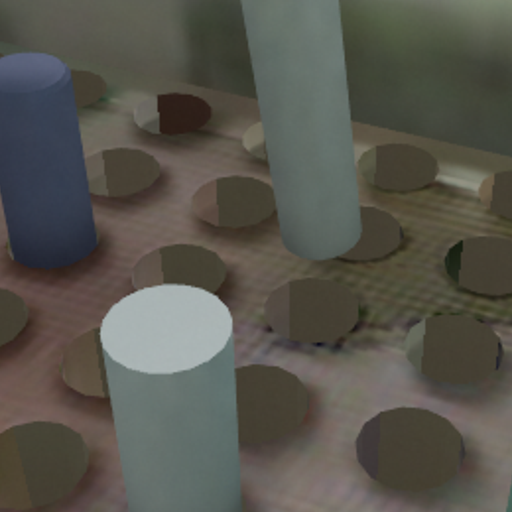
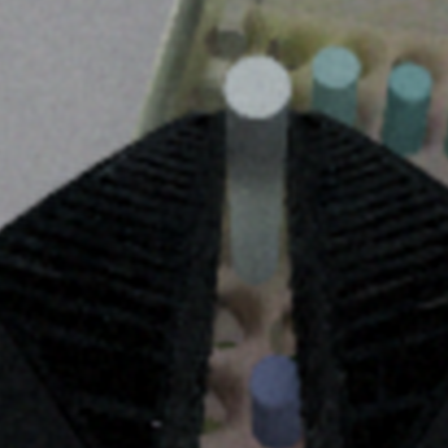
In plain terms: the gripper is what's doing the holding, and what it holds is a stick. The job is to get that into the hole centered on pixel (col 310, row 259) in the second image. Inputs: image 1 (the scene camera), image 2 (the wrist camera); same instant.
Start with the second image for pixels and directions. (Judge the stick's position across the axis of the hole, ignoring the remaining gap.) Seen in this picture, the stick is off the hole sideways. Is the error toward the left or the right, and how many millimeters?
Toward the left, 9.6 mm
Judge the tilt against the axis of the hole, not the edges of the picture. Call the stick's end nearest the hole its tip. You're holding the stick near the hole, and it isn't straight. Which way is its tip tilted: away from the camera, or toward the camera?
away
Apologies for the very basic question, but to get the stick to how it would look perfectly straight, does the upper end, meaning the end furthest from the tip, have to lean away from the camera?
Yes
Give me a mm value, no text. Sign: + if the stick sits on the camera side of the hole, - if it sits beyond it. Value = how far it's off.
0.8
